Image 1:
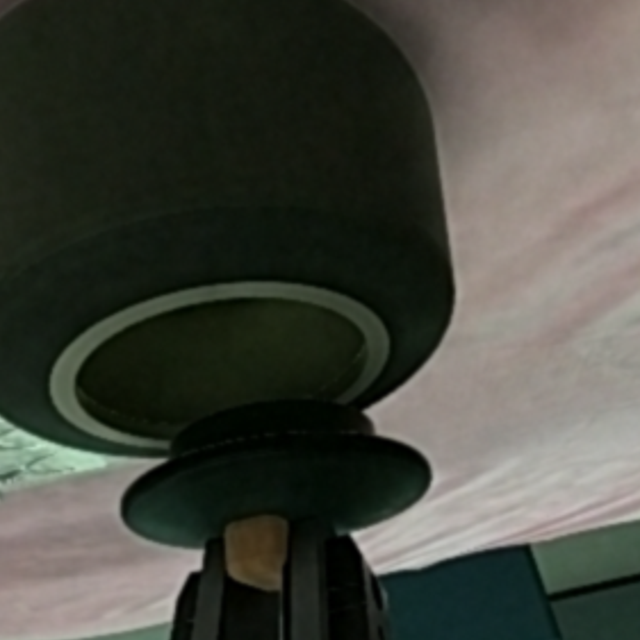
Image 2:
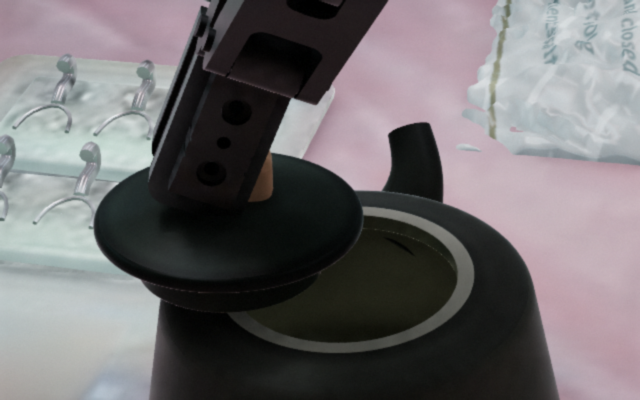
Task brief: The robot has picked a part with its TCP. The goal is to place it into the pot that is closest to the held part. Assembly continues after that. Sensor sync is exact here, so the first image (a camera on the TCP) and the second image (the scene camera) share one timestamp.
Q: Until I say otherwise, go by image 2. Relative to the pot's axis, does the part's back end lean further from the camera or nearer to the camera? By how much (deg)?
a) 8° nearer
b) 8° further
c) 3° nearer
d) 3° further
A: d
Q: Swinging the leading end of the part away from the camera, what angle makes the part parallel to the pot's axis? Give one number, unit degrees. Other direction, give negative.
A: 3
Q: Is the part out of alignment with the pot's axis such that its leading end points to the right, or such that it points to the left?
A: Left
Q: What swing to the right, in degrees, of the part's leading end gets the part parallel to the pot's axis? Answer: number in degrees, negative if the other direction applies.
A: 2
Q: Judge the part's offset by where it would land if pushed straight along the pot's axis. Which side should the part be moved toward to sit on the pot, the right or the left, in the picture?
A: right
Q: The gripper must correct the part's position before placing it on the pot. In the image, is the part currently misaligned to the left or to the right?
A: To the left
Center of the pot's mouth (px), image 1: [227, 381]
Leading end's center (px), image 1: [273, 444]
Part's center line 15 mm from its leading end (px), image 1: [281, 515]
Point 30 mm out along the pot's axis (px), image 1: [253, 551]
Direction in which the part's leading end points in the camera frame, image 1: [-0.13, -0.86, 0.50]
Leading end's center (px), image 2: [230, 264]
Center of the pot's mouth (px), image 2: [345, 275]
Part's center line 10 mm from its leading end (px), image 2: [228, 225]
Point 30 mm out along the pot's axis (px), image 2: [338, 162]
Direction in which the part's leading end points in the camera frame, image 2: [0.02, 0.87, 0.49]
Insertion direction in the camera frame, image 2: [0.05, 0.84, 0.54]
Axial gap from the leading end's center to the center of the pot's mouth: 3.1 mm
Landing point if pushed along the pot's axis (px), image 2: [231, 275]
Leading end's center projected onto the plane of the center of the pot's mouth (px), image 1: [270, 430]
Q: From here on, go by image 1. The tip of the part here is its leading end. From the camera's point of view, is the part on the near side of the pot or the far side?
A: The far side.
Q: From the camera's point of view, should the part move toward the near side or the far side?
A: Toward the near side.
